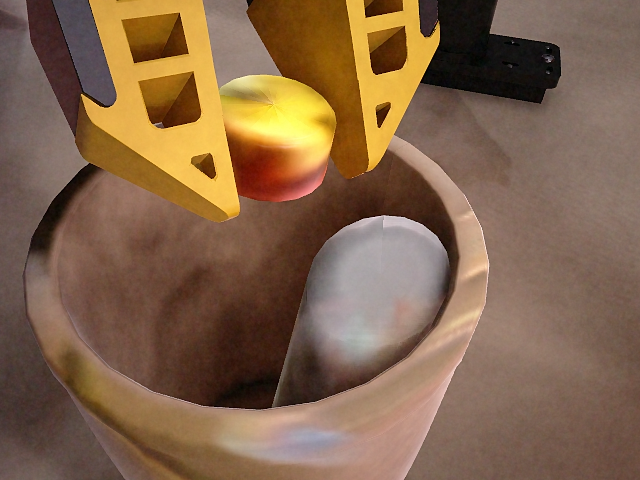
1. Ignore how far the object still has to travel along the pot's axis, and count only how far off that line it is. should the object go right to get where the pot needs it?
no
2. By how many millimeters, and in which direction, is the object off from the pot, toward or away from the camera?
1 mm away from the camera
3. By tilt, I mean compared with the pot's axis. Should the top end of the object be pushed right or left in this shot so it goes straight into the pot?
Left.
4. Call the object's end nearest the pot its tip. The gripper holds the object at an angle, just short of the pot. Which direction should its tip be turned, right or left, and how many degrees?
Right, 8 degrees
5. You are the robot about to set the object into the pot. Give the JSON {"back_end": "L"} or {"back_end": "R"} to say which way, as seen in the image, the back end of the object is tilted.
{"back_end": "R"}
